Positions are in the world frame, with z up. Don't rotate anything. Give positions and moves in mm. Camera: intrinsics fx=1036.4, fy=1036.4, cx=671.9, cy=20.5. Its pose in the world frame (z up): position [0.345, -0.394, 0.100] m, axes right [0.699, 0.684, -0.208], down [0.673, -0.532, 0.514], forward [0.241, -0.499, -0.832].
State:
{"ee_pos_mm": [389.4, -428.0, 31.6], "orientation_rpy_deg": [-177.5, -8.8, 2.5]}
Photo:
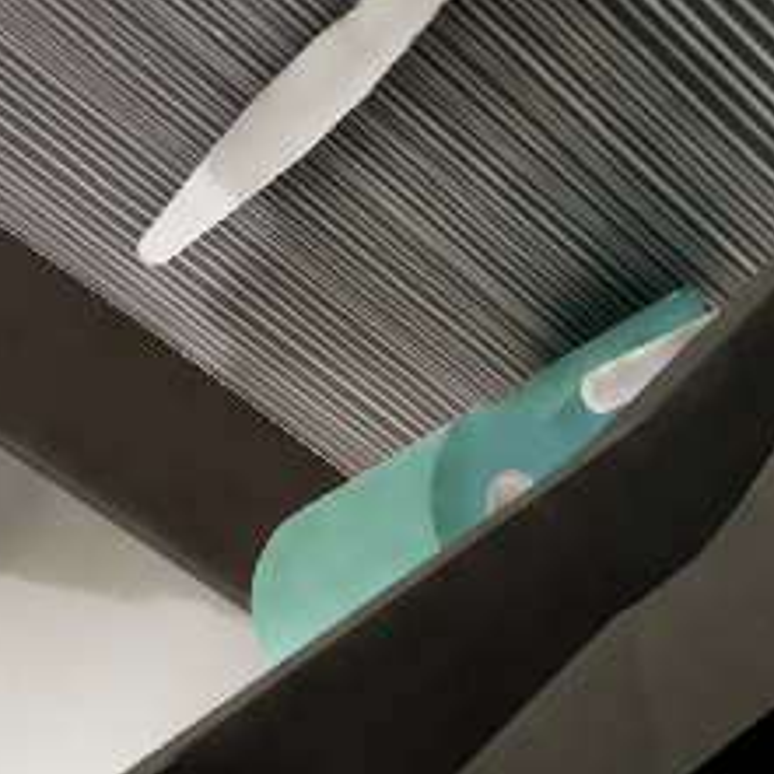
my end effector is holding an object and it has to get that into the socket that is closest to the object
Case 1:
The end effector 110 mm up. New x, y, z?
[389.4, -428.0, 141.6]
